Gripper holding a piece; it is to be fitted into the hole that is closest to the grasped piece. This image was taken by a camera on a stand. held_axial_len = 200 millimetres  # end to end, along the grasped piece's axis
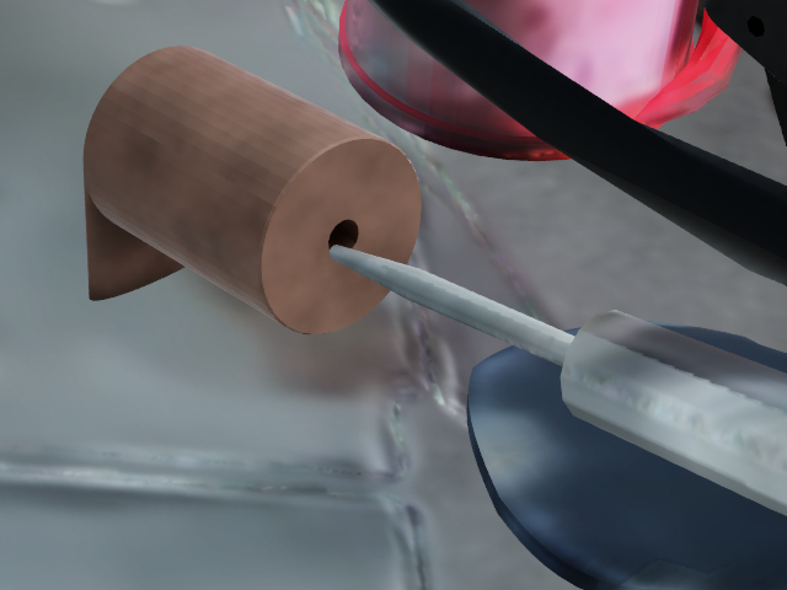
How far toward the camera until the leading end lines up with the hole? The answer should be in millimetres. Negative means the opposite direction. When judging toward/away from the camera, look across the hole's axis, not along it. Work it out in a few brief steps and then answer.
Leading end at (335, 251), hole at (343, 237)
Gap along the axis ≈ 1.9 mm
Pushed straight in, it lands at (328, 248)
Its miss has a component of 7.7 px toward the camera
Scale that way ≈ 3.55 px/mm
Offset = 7.7 / 3.55 = 2.2 mm
Answer: -2.2
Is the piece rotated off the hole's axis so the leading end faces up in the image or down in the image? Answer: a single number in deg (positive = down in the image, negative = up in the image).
+4
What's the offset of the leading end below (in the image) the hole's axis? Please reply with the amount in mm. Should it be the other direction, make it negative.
+3.1
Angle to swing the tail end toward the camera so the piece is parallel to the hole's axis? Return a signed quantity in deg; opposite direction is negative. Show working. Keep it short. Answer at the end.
If it were straight, the piece would be seen about 47° from end-on
It's seen about 42° from end-on
Its tail end leans 47 - 42 = 5° toward the camera, so its leading end points away from the camera
Answer: -5
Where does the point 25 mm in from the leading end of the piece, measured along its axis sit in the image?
(419, 287)
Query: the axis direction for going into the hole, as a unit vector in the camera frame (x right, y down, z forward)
[-0.66, -0.37, 0.66]
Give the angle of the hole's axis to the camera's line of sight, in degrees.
47
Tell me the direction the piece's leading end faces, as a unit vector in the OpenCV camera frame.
[-0.64, -0.28, 0.72]
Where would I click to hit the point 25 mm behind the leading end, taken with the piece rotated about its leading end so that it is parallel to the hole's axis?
(422, 300)
